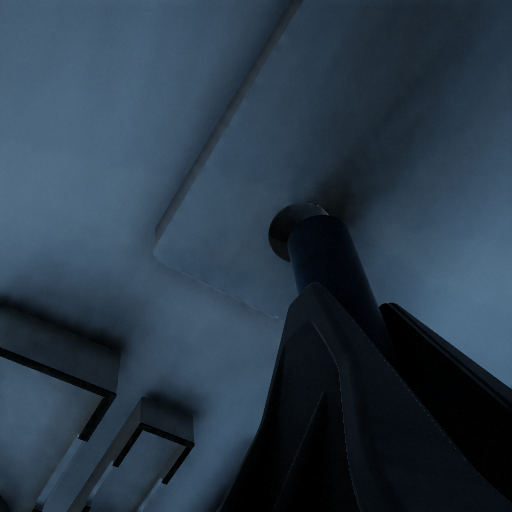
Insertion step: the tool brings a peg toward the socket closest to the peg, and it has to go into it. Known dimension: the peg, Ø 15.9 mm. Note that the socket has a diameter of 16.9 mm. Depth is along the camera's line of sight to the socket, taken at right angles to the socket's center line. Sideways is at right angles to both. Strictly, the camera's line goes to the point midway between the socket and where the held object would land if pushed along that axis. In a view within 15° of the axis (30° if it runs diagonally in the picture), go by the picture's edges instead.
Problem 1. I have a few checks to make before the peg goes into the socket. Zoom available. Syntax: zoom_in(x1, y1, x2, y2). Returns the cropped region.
zoom_in(250, 170, 400, 320)
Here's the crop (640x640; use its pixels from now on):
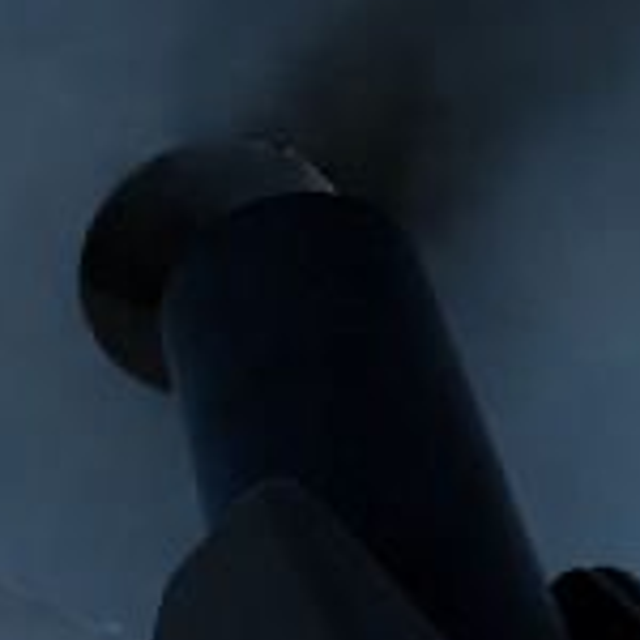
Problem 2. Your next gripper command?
Swing the peg's back end 7° to the right and 7° toward the viewer, pivoting on its leading end. Shift the peg 3 mm to the left. Then guide it straight in.
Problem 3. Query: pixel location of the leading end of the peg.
(293, 303)
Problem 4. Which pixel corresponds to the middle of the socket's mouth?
(217, 270)
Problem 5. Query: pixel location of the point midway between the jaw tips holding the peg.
(386, 567)
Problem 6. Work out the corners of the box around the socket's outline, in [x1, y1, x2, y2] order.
[81, 140, 353, 395]
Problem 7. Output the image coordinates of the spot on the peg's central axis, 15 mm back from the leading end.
(338, 454)
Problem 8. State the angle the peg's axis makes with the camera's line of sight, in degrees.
35°
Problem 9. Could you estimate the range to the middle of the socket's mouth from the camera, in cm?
16.2 cm
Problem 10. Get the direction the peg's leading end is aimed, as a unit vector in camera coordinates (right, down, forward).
[-0.08, -0.56, 0.82]
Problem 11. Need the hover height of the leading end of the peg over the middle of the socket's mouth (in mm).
8 mm
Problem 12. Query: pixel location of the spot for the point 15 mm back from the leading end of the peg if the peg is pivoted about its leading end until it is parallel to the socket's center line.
(355, 415)
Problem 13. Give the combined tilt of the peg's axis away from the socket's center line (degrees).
10°
